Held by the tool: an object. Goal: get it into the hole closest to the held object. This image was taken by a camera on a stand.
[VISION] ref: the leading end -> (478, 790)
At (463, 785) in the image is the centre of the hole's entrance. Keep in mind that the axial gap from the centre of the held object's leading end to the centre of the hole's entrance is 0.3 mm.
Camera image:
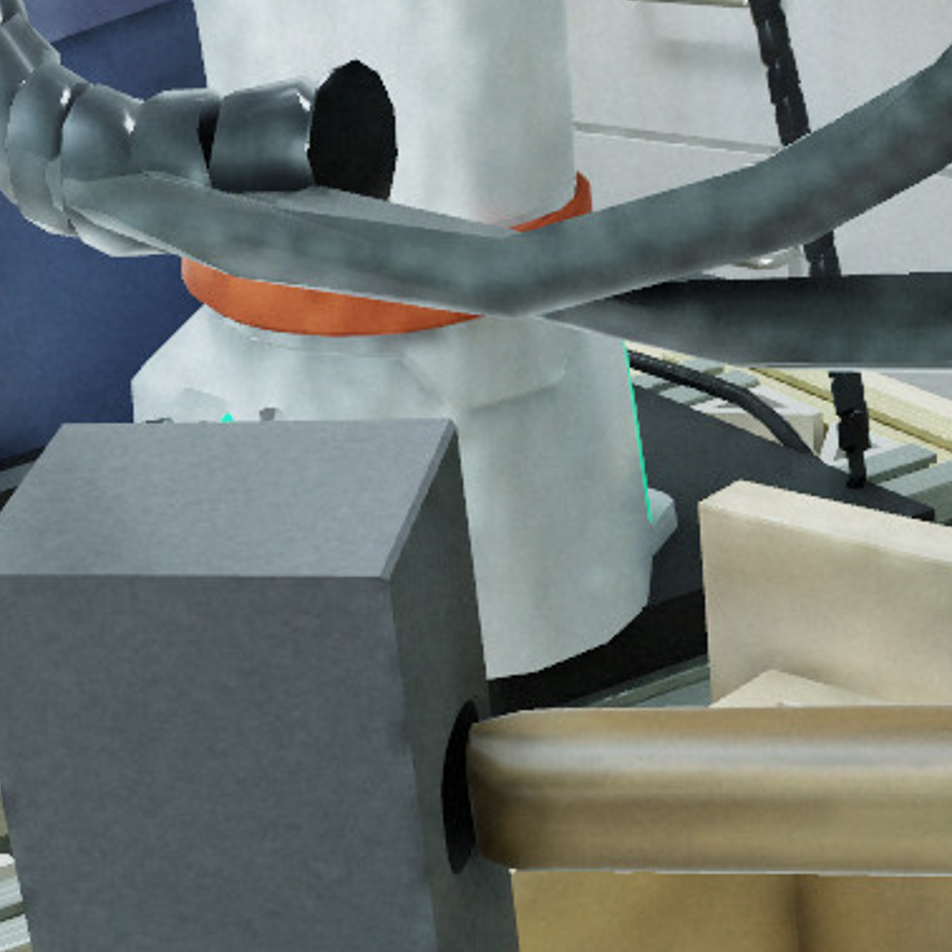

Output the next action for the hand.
Shift the object 5.4 mm toward the viewer. Then guide it straight in.
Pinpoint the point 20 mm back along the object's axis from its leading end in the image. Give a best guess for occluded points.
(693, 791)
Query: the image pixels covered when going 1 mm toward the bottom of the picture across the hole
10.9
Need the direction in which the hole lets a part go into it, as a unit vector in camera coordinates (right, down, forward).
[-0.95, 0.02, 0.32]
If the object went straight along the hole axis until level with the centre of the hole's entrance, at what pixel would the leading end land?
(475, 790)
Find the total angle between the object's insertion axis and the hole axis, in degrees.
1
